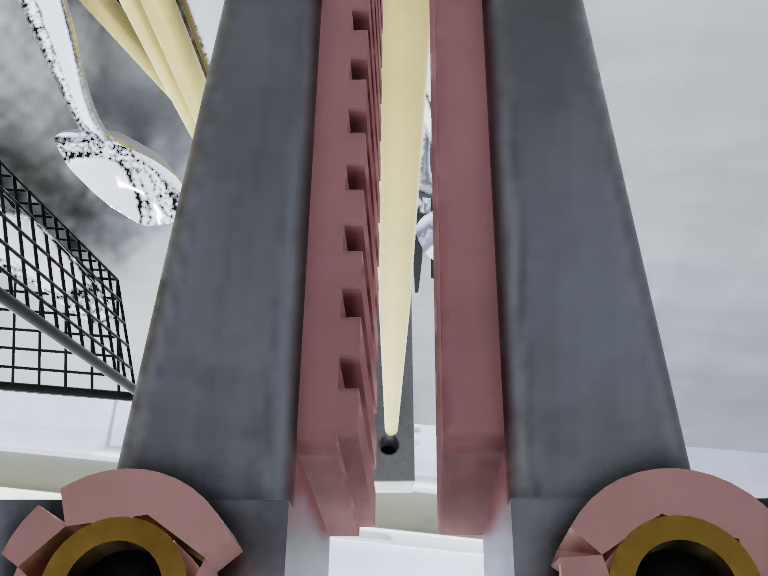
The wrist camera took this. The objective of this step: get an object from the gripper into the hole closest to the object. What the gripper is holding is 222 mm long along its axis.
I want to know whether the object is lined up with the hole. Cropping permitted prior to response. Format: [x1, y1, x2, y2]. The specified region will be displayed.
[340, 390, 440, 490]
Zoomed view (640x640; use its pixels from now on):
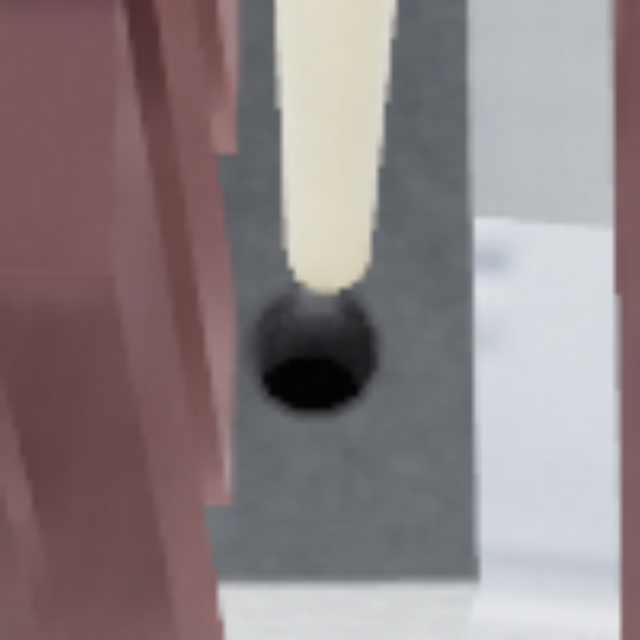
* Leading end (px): (328, 255)
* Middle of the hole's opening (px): (314, 349)
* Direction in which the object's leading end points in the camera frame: [0.00, 0.37, 0.93]
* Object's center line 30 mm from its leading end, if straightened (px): (337, 133)
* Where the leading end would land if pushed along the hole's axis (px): (324, 301)
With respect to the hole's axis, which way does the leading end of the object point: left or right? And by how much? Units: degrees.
Right, 1°
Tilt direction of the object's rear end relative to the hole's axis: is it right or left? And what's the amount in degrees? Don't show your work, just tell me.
Left, 1°
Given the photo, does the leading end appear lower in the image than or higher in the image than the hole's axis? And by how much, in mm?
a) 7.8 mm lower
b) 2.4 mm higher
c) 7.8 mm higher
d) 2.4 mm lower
b
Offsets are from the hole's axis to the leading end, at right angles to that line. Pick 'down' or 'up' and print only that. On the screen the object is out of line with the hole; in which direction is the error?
up
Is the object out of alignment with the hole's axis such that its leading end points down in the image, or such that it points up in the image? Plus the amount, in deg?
Down, 3°
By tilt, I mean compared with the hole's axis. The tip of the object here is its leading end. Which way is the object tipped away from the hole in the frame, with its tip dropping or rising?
dropping
